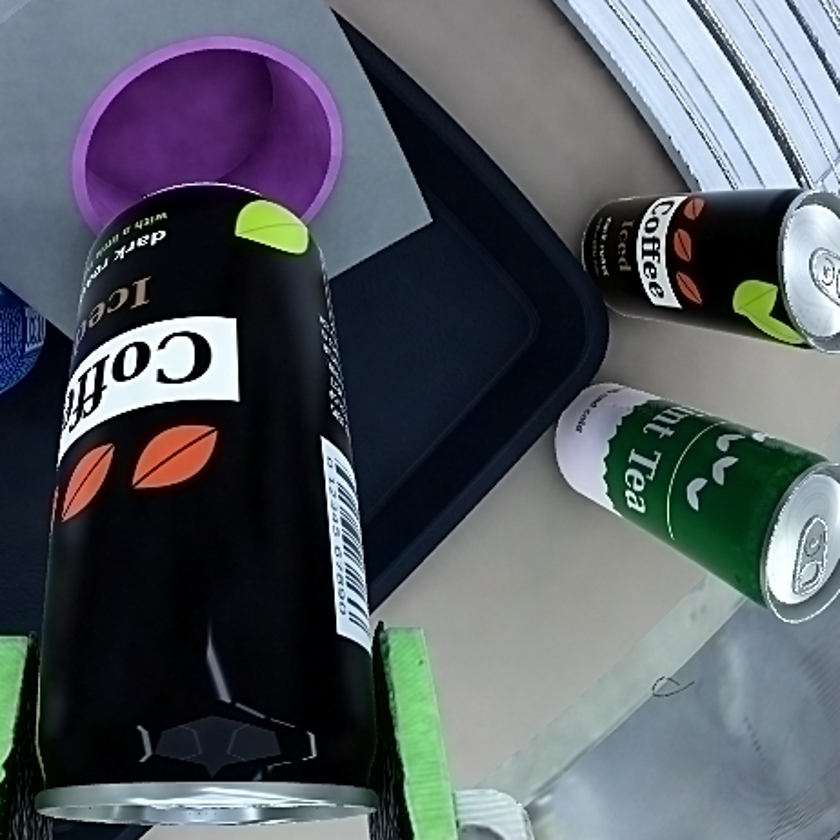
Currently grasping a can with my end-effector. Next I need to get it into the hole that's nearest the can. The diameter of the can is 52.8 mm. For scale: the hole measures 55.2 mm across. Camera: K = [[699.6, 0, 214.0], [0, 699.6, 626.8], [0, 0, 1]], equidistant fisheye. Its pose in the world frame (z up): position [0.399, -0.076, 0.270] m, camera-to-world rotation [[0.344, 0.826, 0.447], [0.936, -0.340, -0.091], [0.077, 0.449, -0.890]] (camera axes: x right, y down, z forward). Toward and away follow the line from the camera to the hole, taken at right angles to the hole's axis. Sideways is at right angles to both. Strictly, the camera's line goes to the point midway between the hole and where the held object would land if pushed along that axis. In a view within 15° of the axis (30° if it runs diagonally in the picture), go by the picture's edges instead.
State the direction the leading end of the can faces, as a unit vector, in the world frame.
[-0.64, 0.29, -0.72]

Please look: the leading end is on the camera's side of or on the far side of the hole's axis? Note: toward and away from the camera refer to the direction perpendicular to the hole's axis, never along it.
Far side

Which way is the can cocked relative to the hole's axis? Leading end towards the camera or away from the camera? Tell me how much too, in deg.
1 degree towards

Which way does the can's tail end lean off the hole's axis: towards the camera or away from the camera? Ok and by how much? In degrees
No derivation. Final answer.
1 degree away

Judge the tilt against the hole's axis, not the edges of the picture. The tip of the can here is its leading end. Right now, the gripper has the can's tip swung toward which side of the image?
Right

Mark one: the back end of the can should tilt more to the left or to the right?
right

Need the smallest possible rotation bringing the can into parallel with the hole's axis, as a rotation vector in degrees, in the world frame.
[-13, -4, 10]
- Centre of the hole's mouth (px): (212, 164)
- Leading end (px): (205, 262)
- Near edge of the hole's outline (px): (153, 65)
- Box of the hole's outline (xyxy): [85, 48, 330, 265]
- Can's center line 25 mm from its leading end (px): (205, 341)
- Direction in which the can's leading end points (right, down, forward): [-0.01, -0.95, 0.33]
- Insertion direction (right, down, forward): [-0.27, -0.86, 0.44]
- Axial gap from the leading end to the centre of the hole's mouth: 8.6 mm
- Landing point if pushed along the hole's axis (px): (195, 244)
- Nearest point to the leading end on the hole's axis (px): (223, 180)
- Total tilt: 17 degrees
